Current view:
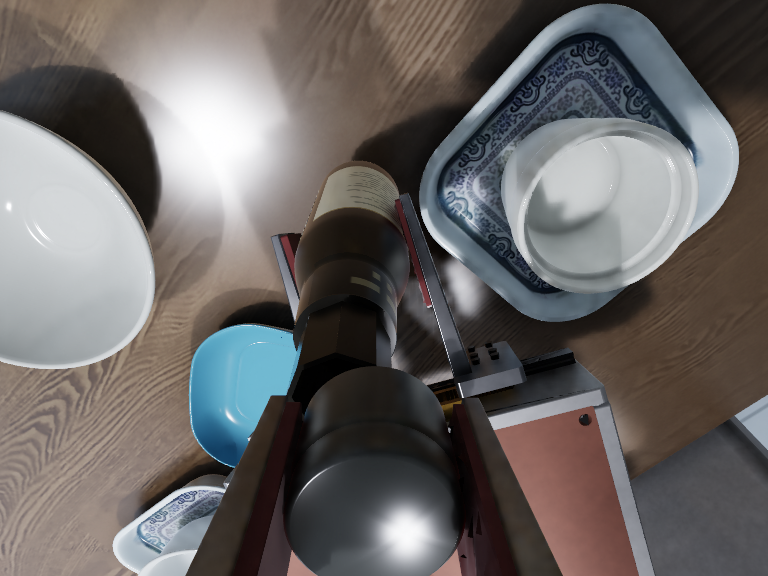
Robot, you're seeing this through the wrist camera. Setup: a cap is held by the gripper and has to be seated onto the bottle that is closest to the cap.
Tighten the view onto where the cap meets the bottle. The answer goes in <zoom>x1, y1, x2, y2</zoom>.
<zoom>150, 216, 510, 576</zoom>
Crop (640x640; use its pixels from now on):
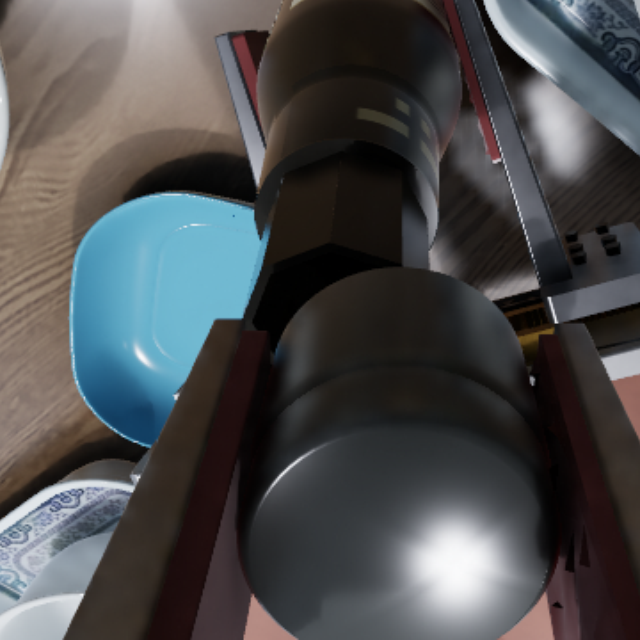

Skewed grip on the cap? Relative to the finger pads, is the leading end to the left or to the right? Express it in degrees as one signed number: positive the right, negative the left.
0

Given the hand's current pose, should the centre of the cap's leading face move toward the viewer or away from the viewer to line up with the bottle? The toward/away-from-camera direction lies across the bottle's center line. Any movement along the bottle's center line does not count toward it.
away

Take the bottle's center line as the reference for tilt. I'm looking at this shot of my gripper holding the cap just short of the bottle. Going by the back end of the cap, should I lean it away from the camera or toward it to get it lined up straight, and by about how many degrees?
Away from the camera, 11°
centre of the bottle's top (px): (336, 320)
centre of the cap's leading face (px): (399, 382)
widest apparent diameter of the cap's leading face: 254 px
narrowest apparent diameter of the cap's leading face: 219 px
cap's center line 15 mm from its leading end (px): (399, 465)
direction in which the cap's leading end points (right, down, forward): [-0.02, -0.29, 0.96]
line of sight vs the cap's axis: 34 degrees
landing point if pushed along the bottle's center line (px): (399, 318)
